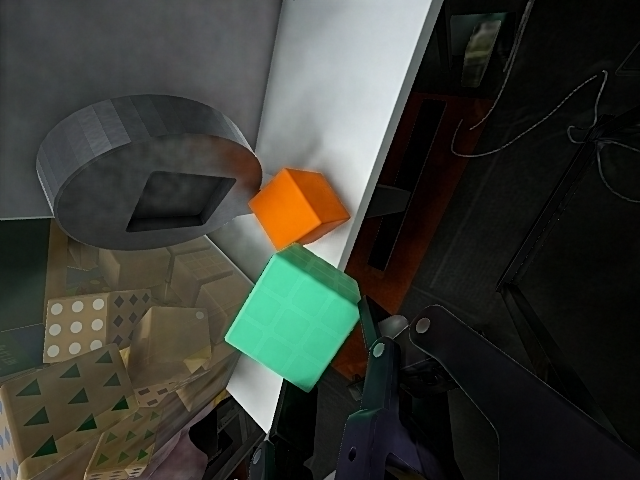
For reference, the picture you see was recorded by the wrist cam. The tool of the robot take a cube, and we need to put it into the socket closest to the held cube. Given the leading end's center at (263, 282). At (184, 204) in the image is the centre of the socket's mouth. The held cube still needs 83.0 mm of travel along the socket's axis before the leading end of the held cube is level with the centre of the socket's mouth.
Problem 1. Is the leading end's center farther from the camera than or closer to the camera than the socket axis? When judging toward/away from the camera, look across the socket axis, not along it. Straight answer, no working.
Closer
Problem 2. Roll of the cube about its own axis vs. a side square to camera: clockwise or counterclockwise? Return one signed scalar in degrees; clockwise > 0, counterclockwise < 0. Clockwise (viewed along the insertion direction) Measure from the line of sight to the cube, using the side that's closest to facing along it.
-24
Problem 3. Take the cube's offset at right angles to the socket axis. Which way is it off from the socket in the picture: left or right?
Right
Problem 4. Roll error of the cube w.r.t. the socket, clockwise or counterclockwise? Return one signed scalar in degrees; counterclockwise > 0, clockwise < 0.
-20
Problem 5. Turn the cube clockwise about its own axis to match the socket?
No
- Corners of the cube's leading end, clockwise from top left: (273, 251), (294, 241), (257, 303), (221, 339)
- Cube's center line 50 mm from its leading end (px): (328, 323)
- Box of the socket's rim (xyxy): [124, 169, 238, 233]
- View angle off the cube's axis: 82°
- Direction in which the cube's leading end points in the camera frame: [-0.85, -0.53, 0.03]
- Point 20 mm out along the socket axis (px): (195, 226)
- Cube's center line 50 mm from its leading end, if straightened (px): (302, 352)
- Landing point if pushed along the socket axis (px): (208, 184)
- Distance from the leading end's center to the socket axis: 24.9 mm
